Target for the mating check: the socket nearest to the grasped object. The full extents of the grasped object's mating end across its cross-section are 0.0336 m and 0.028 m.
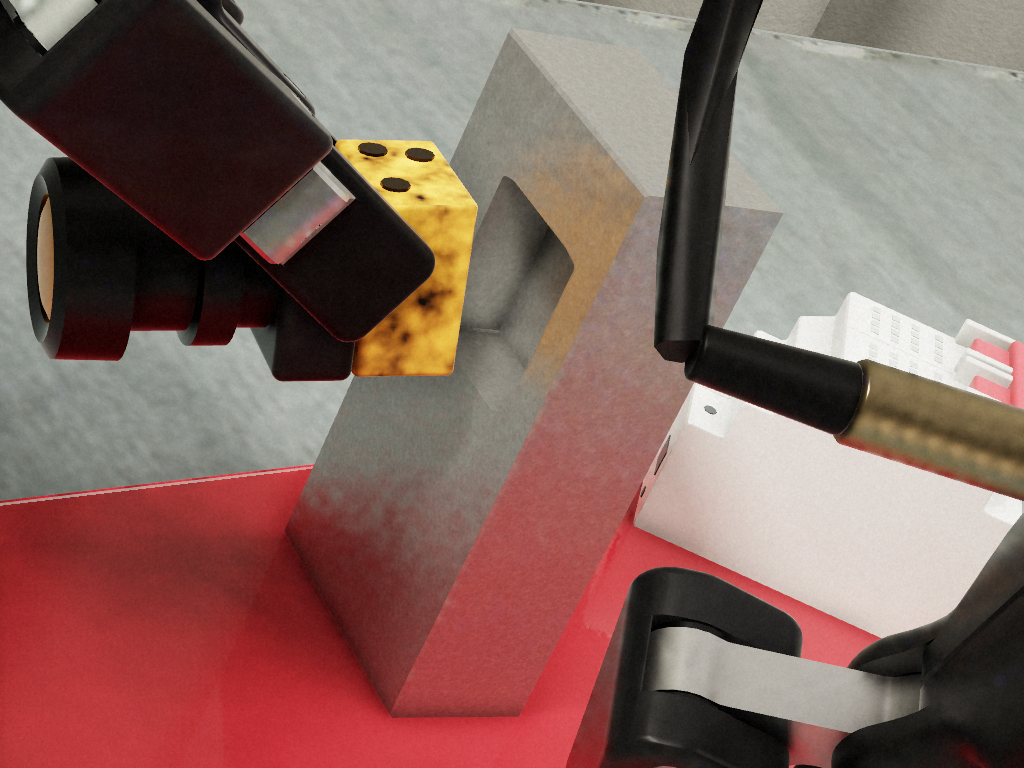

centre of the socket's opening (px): (502, 295)
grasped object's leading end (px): (444, 257)
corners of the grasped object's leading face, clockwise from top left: (434, 138), (480, 204), (454, 377), (410, 306)
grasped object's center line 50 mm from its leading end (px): (162, 257)
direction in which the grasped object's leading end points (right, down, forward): [0.94, -0.02, 0.33]
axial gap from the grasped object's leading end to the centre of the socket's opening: 11 mm
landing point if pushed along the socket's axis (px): (496, 262)
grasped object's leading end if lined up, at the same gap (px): (450, 290)

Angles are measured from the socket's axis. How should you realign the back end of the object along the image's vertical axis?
Tilt it up

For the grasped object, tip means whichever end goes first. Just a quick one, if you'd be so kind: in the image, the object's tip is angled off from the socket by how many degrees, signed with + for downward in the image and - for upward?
-6°

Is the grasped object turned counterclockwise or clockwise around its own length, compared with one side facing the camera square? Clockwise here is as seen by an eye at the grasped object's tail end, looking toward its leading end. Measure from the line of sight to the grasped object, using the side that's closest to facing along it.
clockwise

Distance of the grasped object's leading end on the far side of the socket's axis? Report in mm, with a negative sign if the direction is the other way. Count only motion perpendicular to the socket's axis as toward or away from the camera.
3

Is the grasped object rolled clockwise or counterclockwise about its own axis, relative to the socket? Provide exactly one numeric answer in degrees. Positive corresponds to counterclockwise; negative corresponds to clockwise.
9

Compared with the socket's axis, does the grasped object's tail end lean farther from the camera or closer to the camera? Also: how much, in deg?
farther, 15°

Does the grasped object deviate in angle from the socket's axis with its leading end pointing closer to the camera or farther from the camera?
closer

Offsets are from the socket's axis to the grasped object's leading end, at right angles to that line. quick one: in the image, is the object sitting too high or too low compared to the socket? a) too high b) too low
a

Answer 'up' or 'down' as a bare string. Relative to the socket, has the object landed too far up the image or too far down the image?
up
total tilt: 16°
